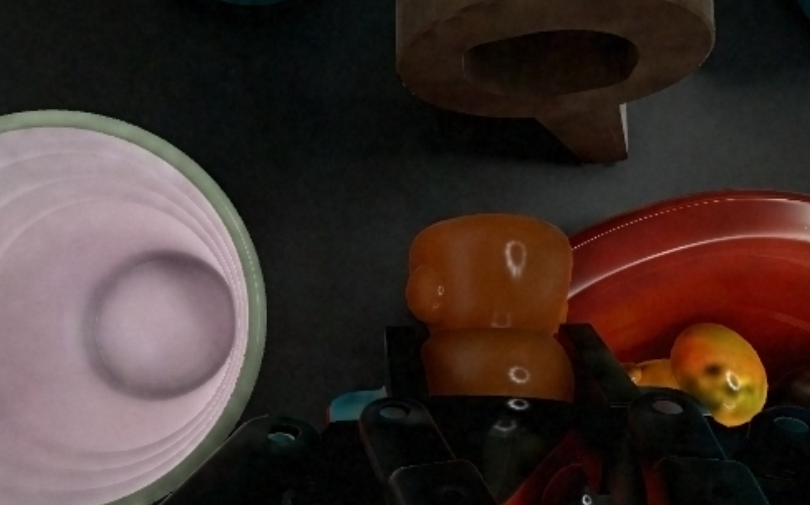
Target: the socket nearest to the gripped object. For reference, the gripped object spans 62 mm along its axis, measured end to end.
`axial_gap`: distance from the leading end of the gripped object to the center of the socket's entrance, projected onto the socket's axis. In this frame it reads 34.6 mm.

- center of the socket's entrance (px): (547, 67)
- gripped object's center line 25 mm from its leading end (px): (488, 335)
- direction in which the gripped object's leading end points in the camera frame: [0.02, -0.97, 0.25]
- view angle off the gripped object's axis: 72°
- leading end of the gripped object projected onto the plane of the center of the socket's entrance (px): (483, 85)
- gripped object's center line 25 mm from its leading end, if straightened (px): (487, 337)
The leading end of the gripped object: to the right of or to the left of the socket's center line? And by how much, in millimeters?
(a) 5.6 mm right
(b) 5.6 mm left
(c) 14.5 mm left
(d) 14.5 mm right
c
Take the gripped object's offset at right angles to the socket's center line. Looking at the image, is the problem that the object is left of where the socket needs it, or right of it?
It's left of it.
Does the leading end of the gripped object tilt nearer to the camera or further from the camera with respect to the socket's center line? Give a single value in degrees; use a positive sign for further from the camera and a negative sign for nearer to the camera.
7
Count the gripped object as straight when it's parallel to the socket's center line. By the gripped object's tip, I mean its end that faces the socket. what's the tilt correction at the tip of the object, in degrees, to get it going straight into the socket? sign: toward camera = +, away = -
+7°
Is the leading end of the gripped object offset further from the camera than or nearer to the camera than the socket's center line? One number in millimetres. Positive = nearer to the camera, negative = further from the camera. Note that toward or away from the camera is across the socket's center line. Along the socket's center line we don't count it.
-8.3
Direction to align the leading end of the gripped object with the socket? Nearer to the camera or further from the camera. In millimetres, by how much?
nearer, 8.3 mm
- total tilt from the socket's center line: 7°
